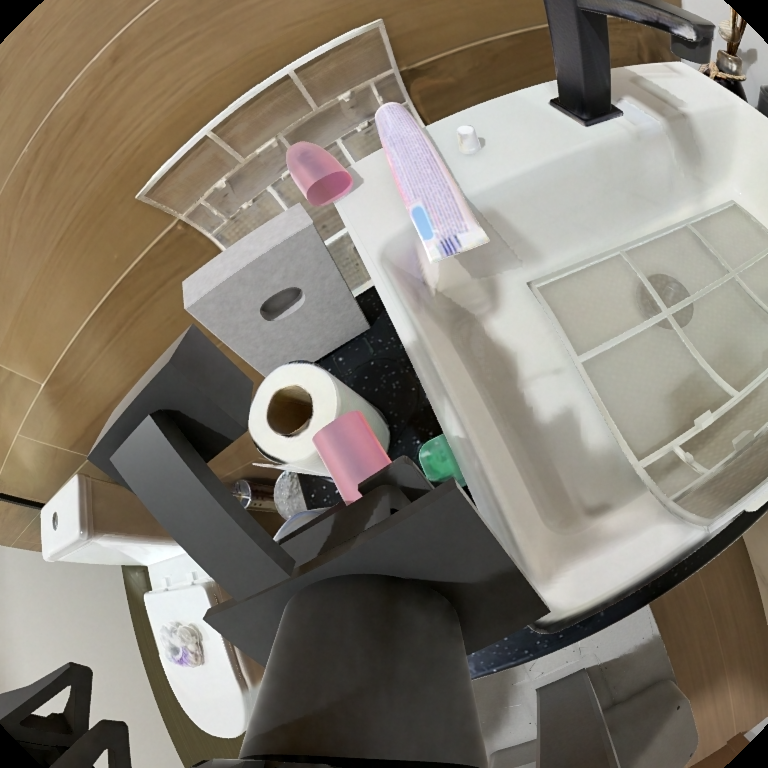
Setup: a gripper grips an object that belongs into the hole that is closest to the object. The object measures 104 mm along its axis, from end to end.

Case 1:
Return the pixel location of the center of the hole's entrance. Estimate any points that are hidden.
(282, 304)
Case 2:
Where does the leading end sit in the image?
(337, 428)
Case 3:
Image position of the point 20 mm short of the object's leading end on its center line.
(352, 455)
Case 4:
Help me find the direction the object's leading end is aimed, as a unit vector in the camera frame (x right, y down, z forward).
[-0.50, -0.73, 0.47]
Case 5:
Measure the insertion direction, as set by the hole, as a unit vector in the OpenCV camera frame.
[-0.44, -0.75, 0.49]
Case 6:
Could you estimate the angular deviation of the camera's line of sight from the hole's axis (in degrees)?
42
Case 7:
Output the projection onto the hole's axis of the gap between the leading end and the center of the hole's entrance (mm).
124.4
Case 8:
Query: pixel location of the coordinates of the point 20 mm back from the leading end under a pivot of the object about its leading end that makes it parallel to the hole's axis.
(350, 456)
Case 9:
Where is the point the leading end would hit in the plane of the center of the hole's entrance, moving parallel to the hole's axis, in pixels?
(280, 300)
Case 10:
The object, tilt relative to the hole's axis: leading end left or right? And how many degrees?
4 degrees left
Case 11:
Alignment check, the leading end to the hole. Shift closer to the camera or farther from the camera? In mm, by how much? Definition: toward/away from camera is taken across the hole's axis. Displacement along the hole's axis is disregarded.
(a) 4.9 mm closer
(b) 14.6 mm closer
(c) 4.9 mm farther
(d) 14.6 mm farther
c
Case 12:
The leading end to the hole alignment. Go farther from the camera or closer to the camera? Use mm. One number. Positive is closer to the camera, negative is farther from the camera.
-4.9
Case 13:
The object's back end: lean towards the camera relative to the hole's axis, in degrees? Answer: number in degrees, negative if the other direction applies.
-1
